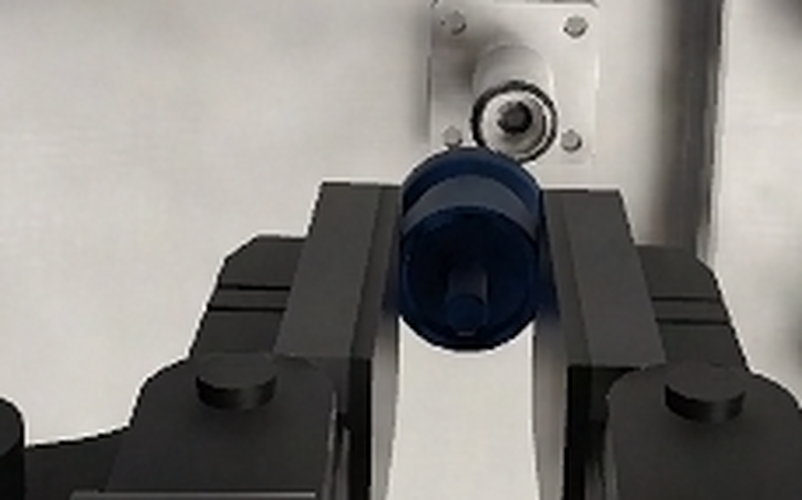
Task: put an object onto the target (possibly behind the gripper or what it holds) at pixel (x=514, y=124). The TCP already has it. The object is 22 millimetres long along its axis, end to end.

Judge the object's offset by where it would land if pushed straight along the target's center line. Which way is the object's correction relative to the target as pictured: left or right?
Right

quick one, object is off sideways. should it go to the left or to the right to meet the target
to the right

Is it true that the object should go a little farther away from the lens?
No

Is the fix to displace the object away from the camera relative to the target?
No
